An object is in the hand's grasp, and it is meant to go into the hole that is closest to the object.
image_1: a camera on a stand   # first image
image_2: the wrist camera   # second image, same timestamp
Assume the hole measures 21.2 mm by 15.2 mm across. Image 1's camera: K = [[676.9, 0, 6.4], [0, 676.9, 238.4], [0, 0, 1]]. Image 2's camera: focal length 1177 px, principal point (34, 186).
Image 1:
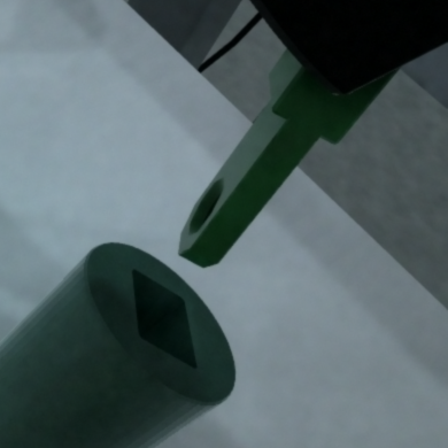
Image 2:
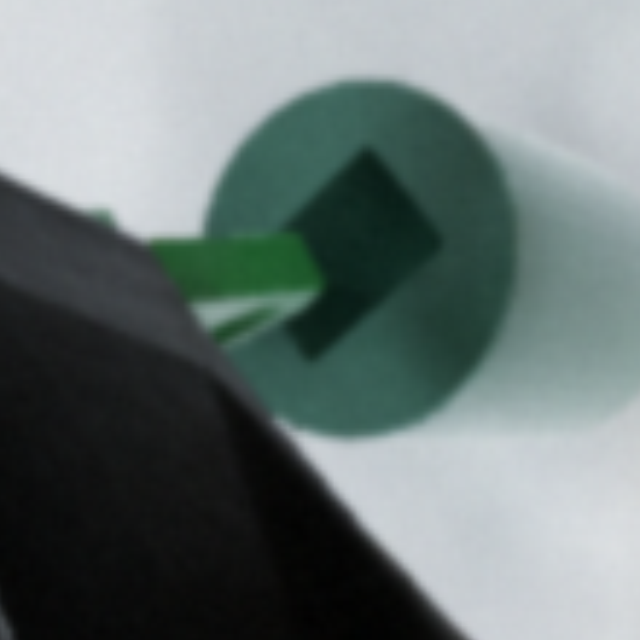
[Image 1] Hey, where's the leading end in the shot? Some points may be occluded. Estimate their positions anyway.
(192, 250)

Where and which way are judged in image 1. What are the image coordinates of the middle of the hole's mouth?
(163, 316)

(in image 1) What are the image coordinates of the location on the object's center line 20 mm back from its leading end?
(250, 173)

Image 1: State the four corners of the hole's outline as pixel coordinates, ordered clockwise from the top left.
(131, 267), (184, 299), (197, 370), (138, 336)

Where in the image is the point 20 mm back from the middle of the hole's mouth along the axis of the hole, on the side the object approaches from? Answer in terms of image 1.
(233, 257)

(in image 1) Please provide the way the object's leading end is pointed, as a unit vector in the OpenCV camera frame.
[-0.38, 0.72, 0.59]

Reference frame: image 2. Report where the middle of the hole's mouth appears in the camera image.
(338, 255)

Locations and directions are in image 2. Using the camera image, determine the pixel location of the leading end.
(263, 297)

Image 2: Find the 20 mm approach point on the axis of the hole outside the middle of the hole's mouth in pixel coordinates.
(231, 232)

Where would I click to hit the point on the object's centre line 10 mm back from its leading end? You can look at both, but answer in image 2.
(214, 303)

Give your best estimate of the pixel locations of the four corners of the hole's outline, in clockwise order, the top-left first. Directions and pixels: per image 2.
(244, 264), (368, 142), (447, 244), (309, 366)

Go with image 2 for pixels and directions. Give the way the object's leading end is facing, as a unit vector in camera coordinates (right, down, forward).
[0.63, 0.01, 0.78]

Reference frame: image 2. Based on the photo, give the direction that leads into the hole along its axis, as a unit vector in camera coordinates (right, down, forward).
[0.72, 0.15, 0.68]

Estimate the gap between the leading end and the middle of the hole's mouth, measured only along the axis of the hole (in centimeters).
1.47

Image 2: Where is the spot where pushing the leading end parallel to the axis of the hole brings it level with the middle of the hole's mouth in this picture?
(340, 309)

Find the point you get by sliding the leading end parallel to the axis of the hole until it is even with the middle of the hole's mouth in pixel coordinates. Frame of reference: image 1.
(143, 294)

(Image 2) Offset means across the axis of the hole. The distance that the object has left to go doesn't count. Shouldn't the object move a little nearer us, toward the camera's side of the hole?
No

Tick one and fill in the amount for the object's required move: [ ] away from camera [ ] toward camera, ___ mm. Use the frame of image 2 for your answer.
Away from camera, 1.4 mm

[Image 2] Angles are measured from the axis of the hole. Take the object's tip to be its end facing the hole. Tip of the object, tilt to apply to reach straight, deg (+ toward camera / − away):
9°

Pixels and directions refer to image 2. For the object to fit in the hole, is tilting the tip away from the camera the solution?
No

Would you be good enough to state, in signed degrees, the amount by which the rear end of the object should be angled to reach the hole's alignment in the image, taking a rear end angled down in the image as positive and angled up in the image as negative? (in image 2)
-7°

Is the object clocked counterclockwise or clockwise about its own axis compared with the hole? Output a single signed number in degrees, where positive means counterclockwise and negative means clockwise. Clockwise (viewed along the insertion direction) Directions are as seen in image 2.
-13

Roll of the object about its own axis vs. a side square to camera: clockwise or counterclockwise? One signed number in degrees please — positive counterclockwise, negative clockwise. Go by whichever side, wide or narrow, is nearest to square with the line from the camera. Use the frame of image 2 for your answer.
20

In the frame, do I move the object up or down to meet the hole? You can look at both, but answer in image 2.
up

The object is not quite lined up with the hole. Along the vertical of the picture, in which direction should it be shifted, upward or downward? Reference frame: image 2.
Upward
